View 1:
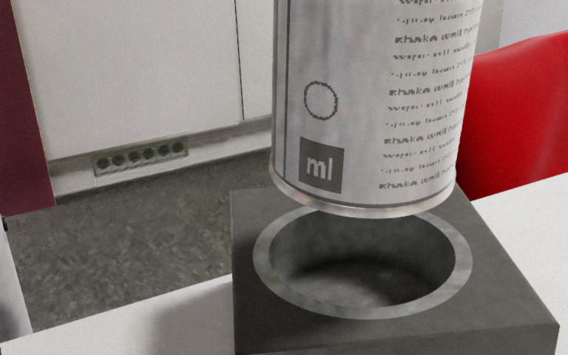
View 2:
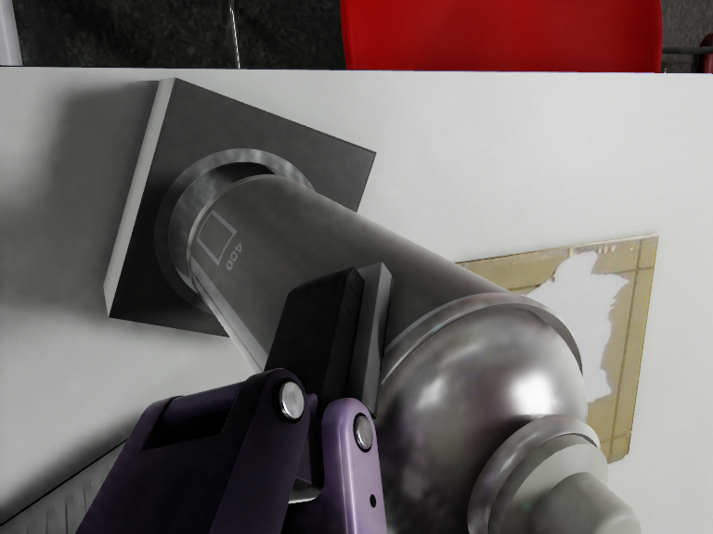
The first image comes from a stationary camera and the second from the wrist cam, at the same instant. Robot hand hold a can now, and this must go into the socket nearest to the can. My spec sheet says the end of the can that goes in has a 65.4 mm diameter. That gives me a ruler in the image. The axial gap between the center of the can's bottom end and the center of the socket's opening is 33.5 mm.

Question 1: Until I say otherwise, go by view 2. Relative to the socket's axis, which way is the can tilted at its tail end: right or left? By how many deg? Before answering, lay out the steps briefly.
Leading end at [265, 251]
50 mm back along its center line: [311, 292]
If it were straight, that would be at [306, 284]
The difference has a component of 5.6 px right
At about 2.7 px/mm, that's 5.6 / 2.7 = 2.1 mm
Its tail end leans asin(2.1 / 50) = 2° that way, so its leading end points left
=> 2° right
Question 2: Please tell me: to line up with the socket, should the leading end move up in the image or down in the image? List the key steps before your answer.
Leading end at [265, 251], socket at [244, 236]
Gap along the axis ≈ 33.5 mm
Pushed straight in, it lands at [244, 234]
Its miss has a component of 1.7 px up in the image
Scale that way ≈ 2.05 px/mm
Offset = 1.7 / 2.05 = 0.8 mm
=> down
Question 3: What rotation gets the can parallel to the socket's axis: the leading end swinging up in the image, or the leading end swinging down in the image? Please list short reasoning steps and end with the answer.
Leading end at [265, 251]
50 mm back along its center line: [311, 292]
If it were straight, that would be at [306, 284]
The difference has a component of 8.2 px down in the image
At about 2.69 px/mm, that's 8.2 / 2.69 = 3.0 mm
Its tail end leans asin(3.0 / 50) = 3° that way, so its leading end points up in the image
=> down
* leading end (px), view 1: [360, 169]
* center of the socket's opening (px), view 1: [360, 250]
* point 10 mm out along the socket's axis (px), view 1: [360, 227]
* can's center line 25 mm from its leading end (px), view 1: [366, 104]
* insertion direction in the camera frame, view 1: [0.04, 0.89, 0.45]
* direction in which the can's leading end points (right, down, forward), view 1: [-0.02, 0.88, 0.48]
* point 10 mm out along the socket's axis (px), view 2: [250, 240]
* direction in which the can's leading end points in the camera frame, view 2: [-0.46, -0.31, 0.83]
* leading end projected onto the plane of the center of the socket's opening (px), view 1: [359, 248]
